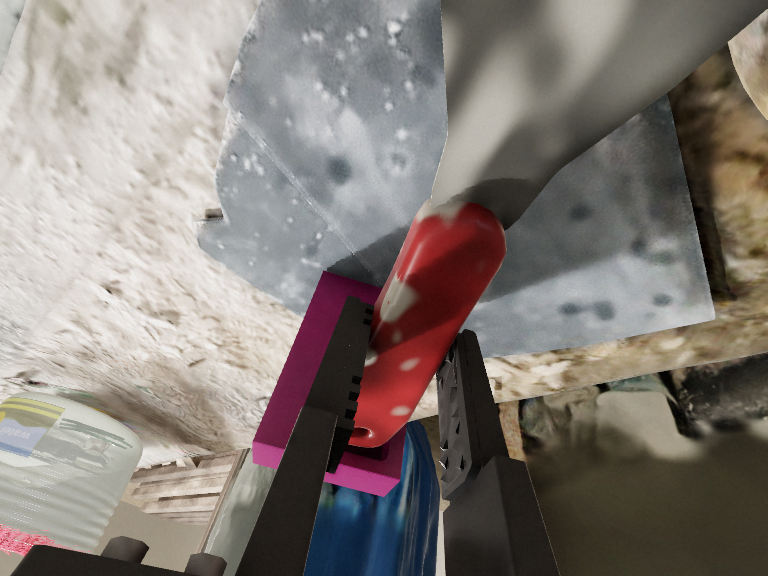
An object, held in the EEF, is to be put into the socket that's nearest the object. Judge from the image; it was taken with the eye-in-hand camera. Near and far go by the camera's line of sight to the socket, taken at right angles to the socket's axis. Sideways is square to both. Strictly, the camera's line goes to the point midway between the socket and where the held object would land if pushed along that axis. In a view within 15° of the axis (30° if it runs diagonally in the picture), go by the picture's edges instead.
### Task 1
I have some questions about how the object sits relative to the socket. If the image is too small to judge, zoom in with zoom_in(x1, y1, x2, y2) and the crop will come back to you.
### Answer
zoom_in(250, 320, 450, 520)
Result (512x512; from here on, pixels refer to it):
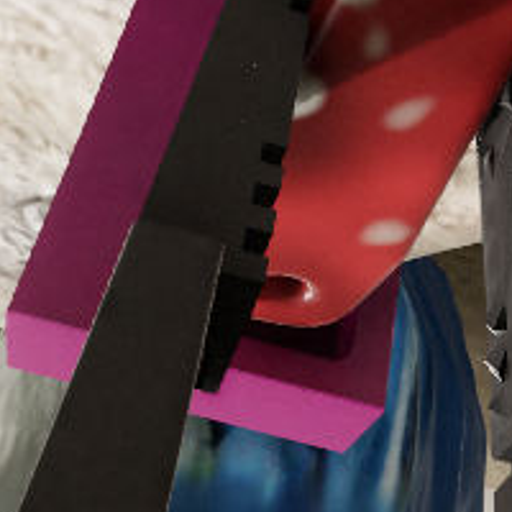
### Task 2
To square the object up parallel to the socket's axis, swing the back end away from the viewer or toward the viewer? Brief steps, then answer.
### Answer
Leading end at (269, 282)
50 mm back along its center line: (370, 93)
If it were straight, that would be at (359, 109)
The difference has a component of 19.7 px away from the viewer
At about 7.5 px/mm, that's 19.7 / 7.5 = 2.6 mm
Its back end leans asin(2.6 / 50) = 3° that way, so its leading end points toward the viewer
Answer: toward
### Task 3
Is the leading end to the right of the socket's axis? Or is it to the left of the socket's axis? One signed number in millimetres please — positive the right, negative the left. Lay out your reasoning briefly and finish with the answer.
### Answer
Leading end at (269, 282), socket at (282, 297)
Gap along the axis ≈ 2.3 mm
Pushed straight in, it lands at (266, 288)
Its miss has a component of 17.6 px to the left
Scale that way ≈ 6.76 px/mm
Offset = 17.6 / 6.76 = 2.6 mm
Answer: -2.6
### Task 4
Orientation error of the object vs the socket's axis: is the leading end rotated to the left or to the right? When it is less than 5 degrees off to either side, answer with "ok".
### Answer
ok
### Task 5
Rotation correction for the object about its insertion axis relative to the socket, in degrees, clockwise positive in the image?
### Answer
+3
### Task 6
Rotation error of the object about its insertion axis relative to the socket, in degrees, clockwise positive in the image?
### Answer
-3
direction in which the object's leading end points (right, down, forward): [-0.28, 0.69, 0.67]
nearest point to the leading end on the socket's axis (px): (285, 291)
